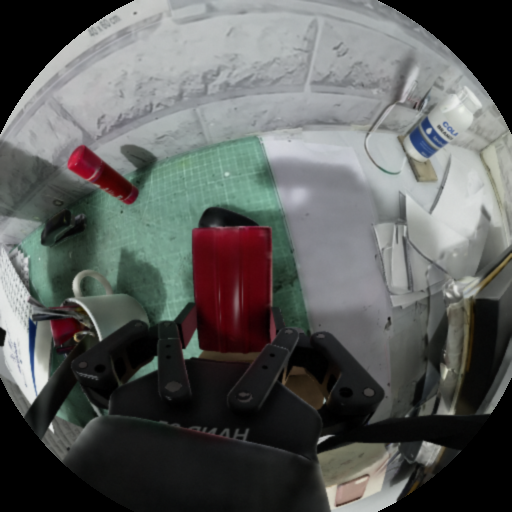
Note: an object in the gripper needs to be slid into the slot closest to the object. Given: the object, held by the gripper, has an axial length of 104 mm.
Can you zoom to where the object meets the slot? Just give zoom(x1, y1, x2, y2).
zoom(130, 170, 370, 410)
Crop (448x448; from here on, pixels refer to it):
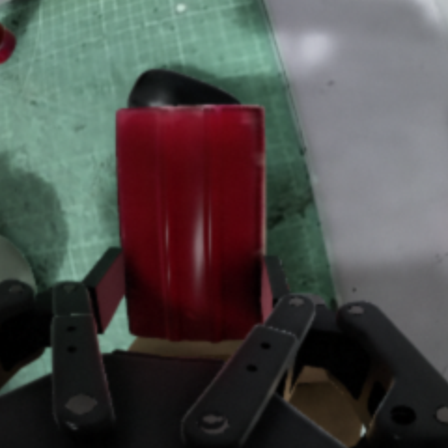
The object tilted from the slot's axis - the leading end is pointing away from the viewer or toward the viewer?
away
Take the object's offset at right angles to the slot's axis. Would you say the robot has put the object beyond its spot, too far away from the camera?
Yes
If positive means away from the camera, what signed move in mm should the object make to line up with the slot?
-4 mm
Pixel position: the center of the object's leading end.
(195, 340)
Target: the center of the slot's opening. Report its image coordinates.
(227, 358)
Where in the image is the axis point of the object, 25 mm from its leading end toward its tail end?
(192, 291)
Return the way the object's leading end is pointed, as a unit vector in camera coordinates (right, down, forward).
[0.01, 1.00, 0.05]
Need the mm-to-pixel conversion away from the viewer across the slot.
0.9
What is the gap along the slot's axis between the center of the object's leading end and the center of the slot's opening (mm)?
8 mm
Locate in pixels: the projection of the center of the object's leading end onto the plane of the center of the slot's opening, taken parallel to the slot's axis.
(196, 356)
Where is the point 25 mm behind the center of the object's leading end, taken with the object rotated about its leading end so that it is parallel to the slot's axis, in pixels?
(192, 289)
